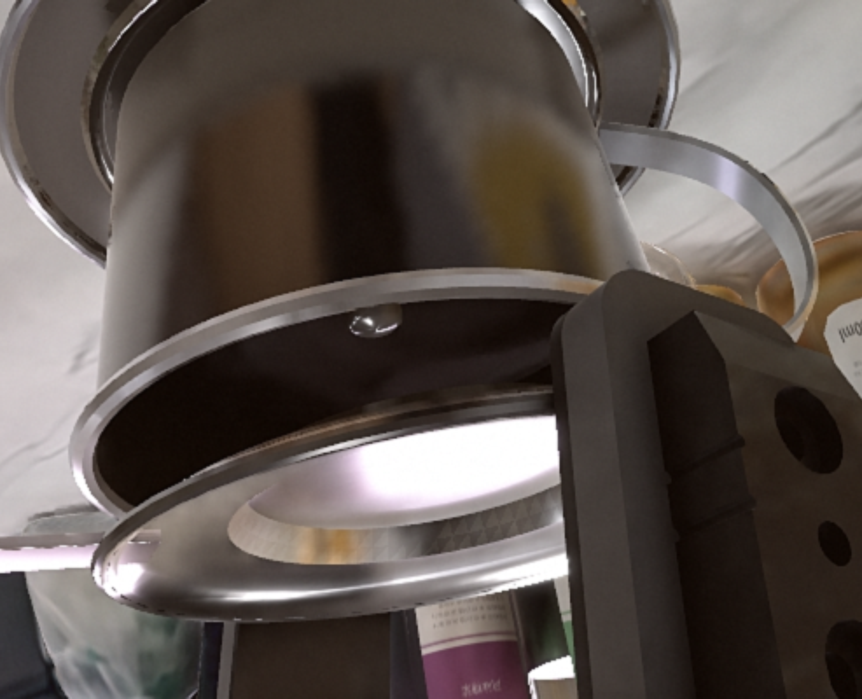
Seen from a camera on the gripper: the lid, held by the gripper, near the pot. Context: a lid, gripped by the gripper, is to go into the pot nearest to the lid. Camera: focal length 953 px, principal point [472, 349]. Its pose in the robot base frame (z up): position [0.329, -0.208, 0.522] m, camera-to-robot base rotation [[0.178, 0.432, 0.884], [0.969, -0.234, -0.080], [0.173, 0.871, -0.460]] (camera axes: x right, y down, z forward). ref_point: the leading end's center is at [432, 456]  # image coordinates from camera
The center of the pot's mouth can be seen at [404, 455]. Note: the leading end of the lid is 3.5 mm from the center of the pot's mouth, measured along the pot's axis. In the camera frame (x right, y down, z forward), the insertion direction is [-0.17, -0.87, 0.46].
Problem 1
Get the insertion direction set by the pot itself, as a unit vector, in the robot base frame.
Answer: [0.00, 0.00, -1.00]
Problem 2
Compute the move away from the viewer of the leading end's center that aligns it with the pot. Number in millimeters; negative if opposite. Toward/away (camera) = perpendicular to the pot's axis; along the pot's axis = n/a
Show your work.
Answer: Leading end at [432, 456], pot at [404, 455]
Gap along the axis ≈ 3.5 mm
Pushed straight in, it lands at [427, 428]
Its miss has a component of 21.9 px toward the viewer
Scale that way ≈ 3.25 px/mm
Offset = 21.9 / 3.25 = 6.7 mm
Answer: 6.7
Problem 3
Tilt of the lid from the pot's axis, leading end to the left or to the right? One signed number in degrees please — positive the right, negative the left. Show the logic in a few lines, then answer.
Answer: Leading end at [432, 456]
10 mm back along its center line: [447, 542]
If it were straight, that would be at [446, 541]
The difference has a component of 1.3 px to the right
At about 9.19 px/mm, that's 1.3 / 9.19 = 0.1 mm
Its rear end leans asin(0.1 / 10) = 1° that way, so its leading end points to the left
Answer: -1
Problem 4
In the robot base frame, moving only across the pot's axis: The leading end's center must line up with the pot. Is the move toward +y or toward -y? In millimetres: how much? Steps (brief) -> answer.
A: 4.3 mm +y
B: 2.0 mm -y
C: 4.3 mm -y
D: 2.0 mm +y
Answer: Move to the right ≈ -3.2 mm, along [0.17, 0.99, 0.00]
Move away from the viewer ≈ 6.7 mm, along [0.99, -0.17, 0.00]
y: -3.2 × 0.99 + 6.7 × -0.17 = -4.3 mm
Answer: C
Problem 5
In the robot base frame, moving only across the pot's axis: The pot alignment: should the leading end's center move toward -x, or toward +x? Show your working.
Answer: Move to the right ≈ -3.2 mm, along [0.17, 0.99, 0.00]
Move away from the viewer ≈ 6.7 mm, along [0.99, -0.17, 0.00]
x: -3.2 × 0.17 + 6.7 × 0.99 = 6.1 mm
Answer: +x
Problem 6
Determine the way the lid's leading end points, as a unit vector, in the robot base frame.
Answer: [-0.05, 0.00, -1.00]
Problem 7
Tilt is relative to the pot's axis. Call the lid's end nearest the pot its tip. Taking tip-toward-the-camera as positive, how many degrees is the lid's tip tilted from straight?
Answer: 3 degrees
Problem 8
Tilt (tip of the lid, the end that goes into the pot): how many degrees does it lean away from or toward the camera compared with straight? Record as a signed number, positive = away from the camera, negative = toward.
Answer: -3°
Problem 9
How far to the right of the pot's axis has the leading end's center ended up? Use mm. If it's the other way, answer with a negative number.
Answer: 3.2
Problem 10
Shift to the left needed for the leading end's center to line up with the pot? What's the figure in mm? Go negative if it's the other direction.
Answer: 3.2
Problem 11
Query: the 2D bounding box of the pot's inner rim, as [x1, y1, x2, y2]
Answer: [96, 301, 687, 549]
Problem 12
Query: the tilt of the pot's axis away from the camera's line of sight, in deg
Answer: 68°
